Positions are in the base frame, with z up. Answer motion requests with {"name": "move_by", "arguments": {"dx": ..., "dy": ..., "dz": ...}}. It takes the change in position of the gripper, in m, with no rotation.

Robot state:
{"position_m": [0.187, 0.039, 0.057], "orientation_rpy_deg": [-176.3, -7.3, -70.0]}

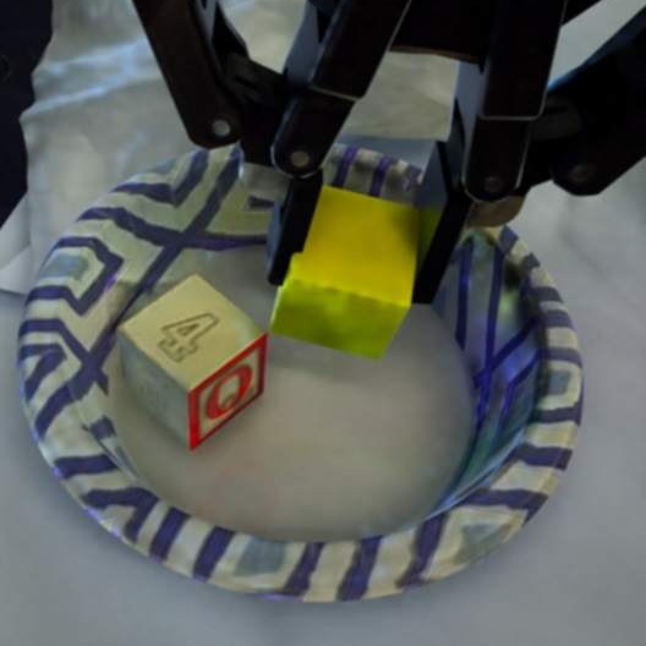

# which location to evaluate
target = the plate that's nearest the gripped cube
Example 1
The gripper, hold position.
{"name": "move_by", "arguments": {"dx": 0.000, "dy": 0.000, "dz": 0.000}}
